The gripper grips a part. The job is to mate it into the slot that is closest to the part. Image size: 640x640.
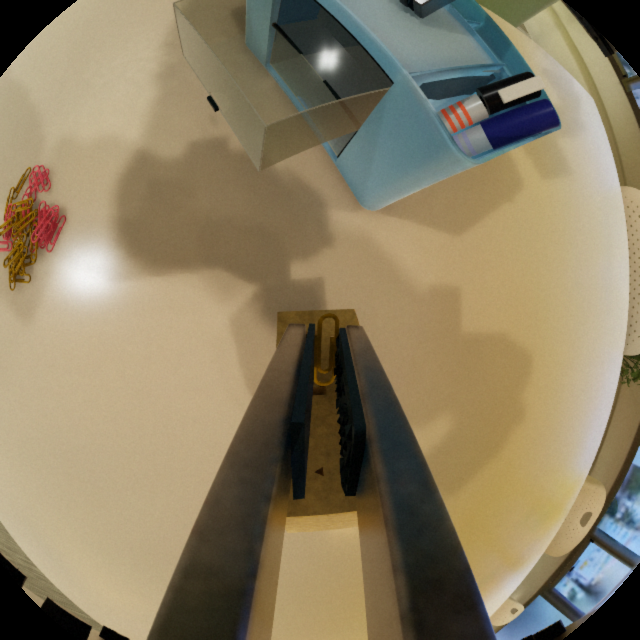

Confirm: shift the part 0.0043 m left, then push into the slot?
No. Swing the part's back end 11° towards the camera, pivoting on its leading end. Then make that move, and push it straight in.
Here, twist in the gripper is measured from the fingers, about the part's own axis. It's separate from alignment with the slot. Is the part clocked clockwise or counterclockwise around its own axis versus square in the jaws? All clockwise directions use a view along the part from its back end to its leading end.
counterclockwise
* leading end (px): [323, 385]
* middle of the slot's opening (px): [312, 391]
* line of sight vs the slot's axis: 36°
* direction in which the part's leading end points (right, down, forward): [-0.02, 0.88, 0.47]
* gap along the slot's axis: 0.0028 m
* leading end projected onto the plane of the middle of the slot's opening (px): [323, 390]
